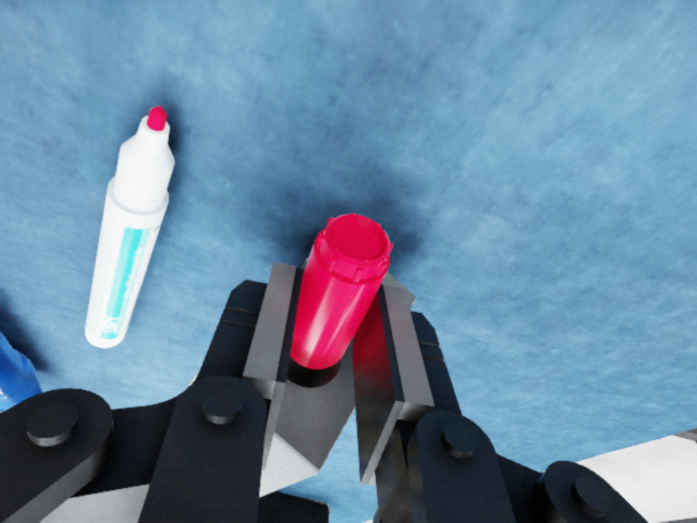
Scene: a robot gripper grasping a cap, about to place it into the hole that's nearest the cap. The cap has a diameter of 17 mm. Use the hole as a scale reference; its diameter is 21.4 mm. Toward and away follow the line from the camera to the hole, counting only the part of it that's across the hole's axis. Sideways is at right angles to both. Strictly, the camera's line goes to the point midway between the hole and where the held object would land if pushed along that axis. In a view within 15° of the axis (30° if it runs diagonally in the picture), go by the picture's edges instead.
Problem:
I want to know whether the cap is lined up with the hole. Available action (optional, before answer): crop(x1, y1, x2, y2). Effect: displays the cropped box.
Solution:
crop(210, 200, 480, 470)
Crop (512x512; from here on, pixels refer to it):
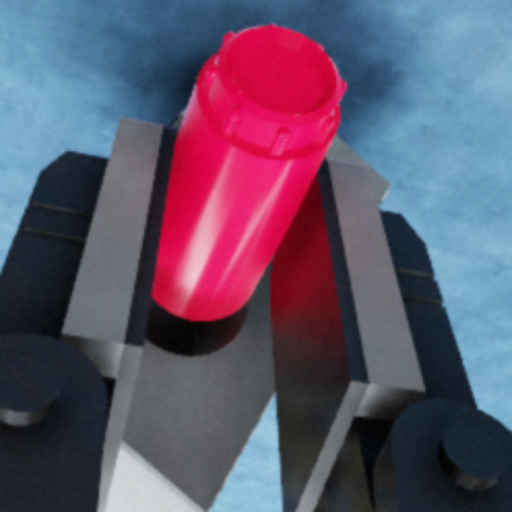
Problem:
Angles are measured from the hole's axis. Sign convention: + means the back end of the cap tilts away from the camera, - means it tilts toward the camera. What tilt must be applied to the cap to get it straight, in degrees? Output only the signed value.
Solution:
+7.8
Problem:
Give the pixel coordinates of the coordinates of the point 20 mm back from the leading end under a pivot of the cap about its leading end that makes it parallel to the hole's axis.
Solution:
(267, 204)
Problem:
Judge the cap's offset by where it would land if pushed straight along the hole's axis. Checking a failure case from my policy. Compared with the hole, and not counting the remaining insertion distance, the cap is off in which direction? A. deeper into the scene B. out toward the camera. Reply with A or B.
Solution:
A
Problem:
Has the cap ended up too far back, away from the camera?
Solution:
Yes
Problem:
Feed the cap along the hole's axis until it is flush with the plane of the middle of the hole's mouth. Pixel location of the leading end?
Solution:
(190, 273)
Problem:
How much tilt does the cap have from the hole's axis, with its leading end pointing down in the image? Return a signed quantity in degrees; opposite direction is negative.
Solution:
12.3
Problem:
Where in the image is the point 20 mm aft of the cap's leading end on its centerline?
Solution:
(230, 192)
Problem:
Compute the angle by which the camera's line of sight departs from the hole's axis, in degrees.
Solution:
33.7
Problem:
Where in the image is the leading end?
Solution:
(198, 267)
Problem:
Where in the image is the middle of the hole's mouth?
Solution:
(183, 282)
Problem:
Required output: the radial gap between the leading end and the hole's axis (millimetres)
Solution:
1.8
